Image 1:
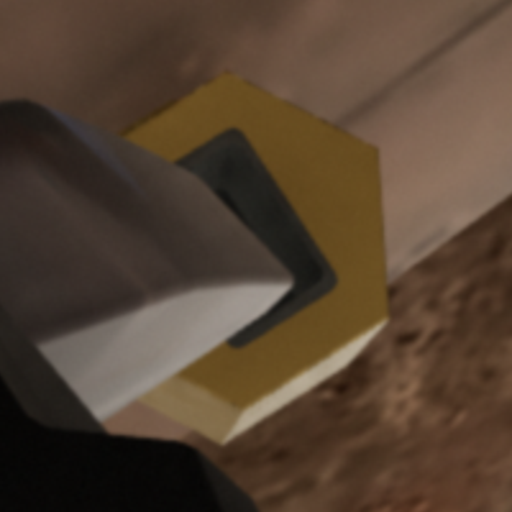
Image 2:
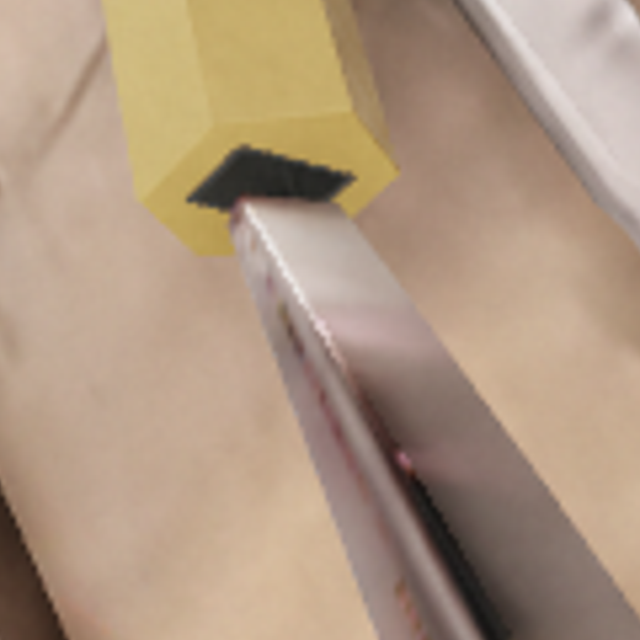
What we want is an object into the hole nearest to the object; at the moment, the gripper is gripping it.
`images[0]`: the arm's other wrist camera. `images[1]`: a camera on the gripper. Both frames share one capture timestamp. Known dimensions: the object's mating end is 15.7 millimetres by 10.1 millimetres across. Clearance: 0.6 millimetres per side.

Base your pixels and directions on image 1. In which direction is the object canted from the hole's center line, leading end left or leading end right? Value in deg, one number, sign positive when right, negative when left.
13
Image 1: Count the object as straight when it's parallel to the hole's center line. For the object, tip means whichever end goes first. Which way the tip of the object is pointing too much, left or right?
It points too much to the right.
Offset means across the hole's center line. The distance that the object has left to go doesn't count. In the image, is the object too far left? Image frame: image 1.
Yes
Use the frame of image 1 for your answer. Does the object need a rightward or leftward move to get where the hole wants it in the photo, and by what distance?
Rightward, 1.1 mm
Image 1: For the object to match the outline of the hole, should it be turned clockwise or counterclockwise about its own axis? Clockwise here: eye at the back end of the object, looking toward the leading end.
clockwise
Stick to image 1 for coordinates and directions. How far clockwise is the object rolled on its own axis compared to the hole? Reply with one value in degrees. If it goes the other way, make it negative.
-11
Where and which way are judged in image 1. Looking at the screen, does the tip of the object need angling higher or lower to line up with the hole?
Lower
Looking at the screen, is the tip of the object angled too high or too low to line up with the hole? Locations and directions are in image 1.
Too high
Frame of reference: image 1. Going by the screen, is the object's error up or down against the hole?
The error is down on the screen.
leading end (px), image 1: (227, 244)
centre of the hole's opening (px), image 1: (235, 236)
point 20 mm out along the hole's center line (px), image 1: (248, 200)
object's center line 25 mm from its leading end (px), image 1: (179, 255)
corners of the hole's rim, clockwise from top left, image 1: (143, 196), (237, 139), (327, 277), (233, 336)
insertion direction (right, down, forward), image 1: [-0.01, 0.23, 0.97]
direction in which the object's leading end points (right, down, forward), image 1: [0.22, 0.02, 0.98]
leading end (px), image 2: (282, 211)
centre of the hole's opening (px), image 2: (271, 188)
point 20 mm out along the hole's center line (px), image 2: (303, 322)
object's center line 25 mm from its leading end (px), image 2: (352, 344)
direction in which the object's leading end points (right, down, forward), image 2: [-0.32, -0.55, 0.77]
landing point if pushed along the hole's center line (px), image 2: (274, 179)
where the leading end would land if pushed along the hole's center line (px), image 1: (224, 252)
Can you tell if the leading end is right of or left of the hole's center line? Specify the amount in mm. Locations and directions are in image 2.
0.6 mm right
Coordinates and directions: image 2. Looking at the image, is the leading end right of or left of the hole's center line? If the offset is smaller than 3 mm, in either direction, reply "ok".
ok
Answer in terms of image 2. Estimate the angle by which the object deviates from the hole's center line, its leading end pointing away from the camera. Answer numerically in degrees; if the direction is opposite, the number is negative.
15
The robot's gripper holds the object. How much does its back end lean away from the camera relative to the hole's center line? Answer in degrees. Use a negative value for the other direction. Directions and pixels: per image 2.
-15
